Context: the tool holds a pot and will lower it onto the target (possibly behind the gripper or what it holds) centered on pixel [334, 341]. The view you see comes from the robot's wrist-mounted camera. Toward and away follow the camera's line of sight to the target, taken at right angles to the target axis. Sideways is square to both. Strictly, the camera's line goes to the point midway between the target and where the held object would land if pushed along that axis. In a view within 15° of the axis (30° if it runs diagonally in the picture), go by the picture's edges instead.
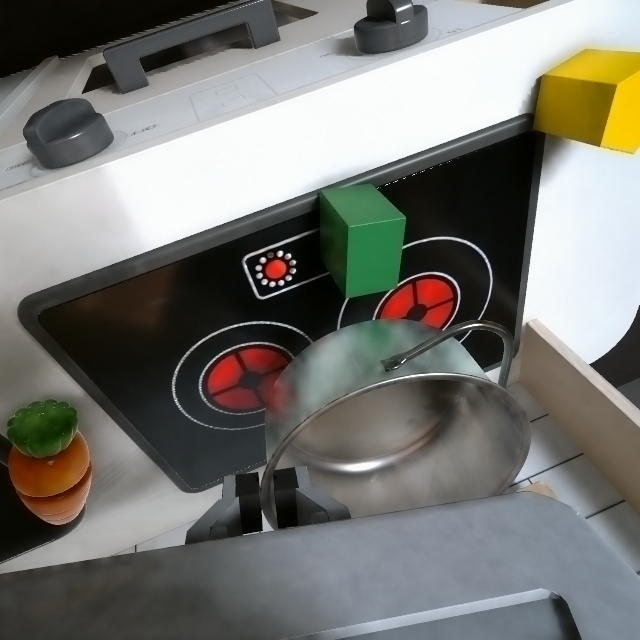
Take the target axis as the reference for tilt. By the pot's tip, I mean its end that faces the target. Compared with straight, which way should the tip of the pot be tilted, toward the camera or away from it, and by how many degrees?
Toward the camera, 7°

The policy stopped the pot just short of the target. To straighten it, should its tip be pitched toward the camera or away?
Its tip should be pitched toward the camera.

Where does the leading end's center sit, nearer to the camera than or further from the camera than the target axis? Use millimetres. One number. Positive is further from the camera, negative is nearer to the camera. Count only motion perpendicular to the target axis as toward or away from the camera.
-1.7

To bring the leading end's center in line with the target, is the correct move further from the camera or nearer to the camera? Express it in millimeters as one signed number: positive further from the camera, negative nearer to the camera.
1.7

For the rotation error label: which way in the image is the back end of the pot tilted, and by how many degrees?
Left, 5°

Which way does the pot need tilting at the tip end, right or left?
Left
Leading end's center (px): (367,396)
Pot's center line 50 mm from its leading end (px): (398,476)
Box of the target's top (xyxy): [30, 127, 538, 491]
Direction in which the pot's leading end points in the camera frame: [-0.18, -0.55, 0.81]
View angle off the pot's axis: 47 degrees
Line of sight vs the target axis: 46 degrees
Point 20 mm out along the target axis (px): (345,363)
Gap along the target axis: 49.3 mm
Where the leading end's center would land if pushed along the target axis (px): (337,338)
